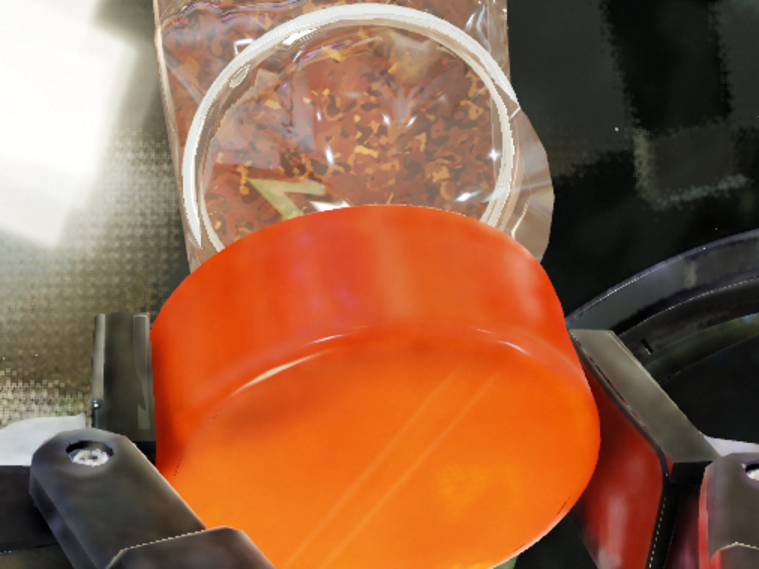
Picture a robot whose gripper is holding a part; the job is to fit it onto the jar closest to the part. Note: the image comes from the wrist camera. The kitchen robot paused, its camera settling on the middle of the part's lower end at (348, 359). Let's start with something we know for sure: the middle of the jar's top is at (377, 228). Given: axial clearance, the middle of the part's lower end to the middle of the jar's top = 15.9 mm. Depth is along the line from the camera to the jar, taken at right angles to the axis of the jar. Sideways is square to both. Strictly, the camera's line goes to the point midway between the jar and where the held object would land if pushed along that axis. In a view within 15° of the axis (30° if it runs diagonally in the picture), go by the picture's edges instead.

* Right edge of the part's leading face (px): (557, 300)
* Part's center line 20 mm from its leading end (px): (373, 476)
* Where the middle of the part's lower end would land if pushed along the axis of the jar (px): (331, 304)
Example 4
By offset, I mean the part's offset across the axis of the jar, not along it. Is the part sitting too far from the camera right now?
Yes
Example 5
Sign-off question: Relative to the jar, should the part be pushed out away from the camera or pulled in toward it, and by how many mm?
In toward the camera, 9.4 mm
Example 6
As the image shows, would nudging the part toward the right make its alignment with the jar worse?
No
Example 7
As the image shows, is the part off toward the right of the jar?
No
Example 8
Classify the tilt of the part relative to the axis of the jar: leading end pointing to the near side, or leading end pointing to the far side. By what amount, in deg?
Near side, 15.5°
